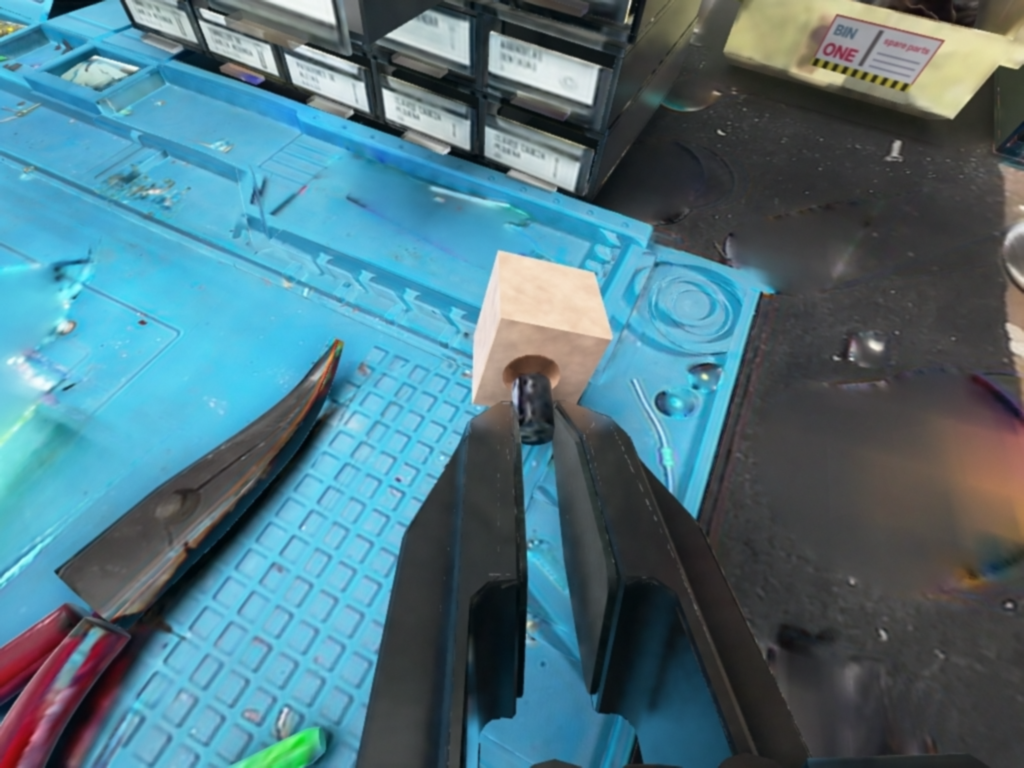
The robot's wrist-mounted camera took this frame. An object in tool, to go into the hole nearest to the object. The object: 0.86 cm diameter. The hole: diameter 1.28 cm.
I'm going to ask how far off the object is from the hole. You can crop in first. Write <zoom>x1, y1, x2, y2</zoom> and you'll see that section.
<zoom>460, 320, 580, 440</zoom>
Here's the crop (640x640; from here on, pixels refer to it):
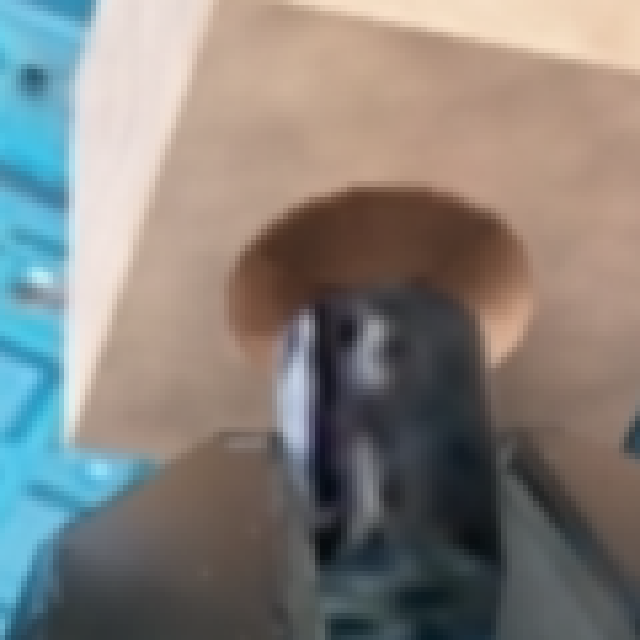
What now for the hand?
Tilt the object's back end 5 degrees to the near side, pivoting on its leading end. Then push it straight in.
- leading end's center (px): x=381, y=353
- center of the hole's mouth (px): x=381, y=300
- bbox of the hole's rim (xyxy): [227, 186, 535, 405]
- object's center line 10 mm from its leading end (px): x=398, y=556
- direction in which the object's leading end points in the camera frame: [-0.04, -0.77, 0.63]
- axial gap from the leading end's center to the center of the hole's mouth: 3 mm
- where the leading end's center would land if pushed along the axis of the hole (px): x=376, y=301
